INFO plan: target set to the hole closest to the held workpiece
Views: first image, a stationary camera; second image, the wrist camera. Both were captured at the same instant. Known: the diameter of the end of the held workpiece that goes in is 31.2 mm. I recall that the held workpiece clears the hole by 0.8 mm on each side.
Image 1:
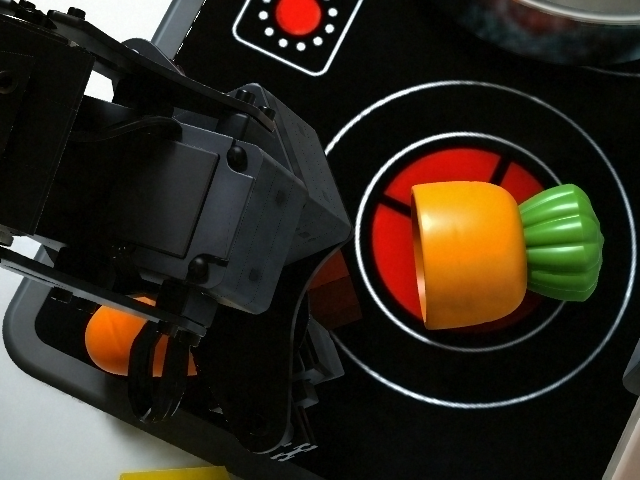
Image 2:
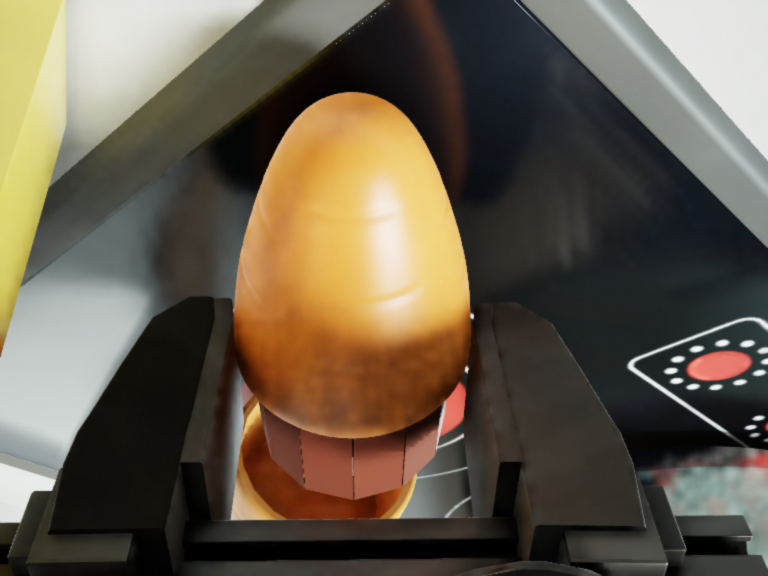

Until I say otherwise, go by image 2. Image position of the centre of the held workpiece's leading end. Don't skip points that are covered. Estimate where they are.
(353, 416)
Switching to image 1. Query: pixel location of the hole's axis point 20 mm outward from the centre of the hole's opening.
(341, 265)
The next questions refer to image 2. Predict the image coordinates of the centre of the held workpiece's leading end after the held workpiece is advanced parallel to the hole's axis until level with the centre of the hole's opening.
(328, 469)
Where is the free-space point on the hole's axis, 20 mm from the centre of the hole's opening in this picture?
(351, 397)
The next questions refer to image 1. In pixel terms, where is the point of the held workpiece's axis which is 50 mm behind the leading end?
(155, 325)
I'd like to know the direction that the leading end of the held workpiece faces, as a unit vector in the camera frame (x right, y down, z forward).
[0.94, -0.33, 0.06]
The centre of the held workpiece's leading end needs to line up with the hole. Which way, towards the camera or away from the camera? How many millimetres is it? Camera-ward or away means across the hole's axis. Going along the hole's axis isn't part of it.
Away, 4 mm
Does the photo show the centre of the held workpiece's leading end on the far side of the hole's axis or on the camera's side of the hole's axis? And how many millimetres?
Camera's side, 4 mm
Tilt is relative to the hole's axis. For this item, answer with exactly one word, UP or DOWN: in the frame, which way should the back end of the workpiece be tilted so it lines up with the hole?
UP
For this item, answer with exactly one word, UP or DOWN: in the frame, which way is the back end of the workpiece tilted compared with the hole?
DOWN
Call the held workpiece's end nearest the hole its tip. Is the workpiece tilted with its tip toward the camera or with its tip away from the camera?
It's tilted 3° with its tip away from the camera.
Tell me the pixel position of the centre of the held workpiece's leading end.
(341, 260)
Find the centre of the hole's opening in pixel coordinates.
(418, 258)
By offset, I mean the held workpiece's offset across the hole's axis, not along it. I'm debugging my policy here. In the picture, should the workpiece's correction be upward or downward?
Downward
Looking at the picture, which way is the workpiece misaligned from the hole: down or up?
Up
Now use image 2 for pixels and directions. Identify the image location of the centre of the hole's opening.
(326, 450)
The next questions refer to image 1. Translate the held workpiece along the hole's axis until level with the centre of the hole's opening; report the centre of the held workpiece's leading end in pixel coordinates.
(419, 252)
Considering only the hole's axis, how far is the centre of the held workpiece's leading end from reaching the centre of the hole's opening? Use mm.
20 mm
